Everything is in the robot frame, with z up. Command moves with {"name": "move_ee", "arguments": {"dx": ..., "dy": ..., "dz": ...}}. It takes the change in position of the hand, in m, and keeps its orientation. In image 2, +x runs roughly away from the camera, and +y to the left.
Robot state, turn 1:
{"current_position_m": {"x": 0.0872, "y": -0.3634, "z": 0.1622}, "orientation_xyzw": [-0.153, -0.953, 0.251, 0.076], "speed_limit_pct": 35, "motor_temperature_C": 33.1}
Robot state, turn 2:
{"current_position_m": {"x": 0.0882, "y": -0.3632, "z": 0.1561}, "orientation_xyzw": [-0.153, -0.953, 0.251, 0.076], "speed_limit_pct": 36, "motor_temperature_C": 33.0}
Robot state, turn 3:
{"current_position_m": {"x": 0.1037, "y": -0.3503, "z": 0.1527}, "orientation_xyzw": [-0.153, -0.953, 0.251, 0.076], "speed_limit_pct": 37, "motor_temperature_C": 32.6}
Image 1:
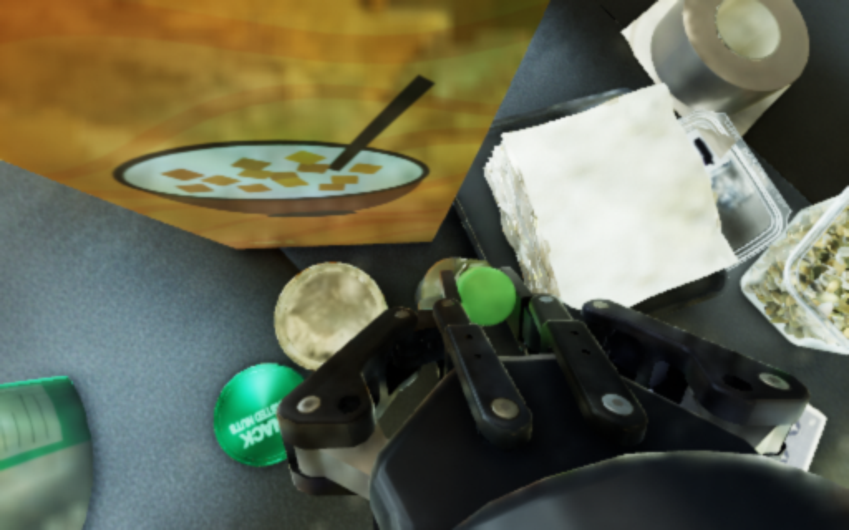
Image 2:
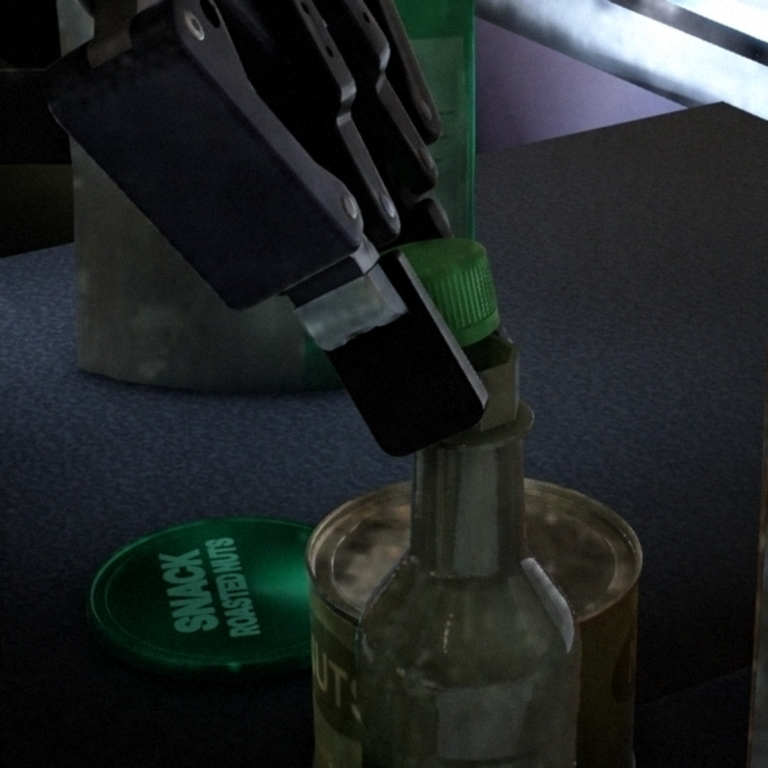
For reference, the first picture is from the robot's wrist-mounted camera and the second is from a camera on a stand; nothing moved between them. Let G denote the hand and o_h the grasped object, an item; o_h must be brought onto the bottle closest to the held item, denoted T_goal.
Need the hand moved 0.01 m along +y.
{"name": "move_ee", "arguments": {"dx": 0.0000, "dy": 0.0100, "dz": 0.0000}}
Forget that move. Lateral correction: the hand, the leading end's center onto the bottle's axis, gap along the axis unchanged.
{"name": "move_ee", "arguments": {"dx": -0.0029, "dy": -0.0060, "dz": 0.0000}}
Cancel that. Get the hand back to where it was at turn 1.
{"name": "move_ee", "arguments": {"dx": -0.0165, "dy": -0.0131, "dz": 0.0095}}
